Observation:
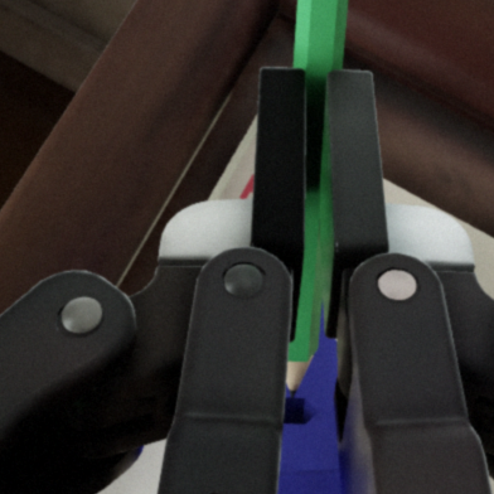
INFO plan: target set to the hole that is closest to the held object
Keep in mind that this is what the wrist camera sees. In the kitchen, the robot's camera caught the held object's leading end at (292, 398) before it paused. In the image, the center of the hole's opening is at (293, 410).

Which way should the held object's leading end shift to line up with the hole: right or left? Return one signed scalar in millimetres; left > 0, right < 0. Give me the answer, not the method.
-0.3

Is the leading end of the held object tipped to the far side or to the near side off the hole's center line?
Far side

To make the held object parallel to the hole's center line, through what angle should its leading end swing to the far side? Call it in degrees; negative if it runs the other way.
-8

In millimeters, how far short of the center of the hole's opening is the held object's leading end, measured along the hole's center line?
2.5 mm

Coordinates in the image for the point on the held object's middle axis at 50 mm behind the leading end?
(310, 160)

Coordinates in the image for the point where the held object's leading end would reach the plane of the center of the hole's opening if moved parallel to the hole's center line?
(291, 409)
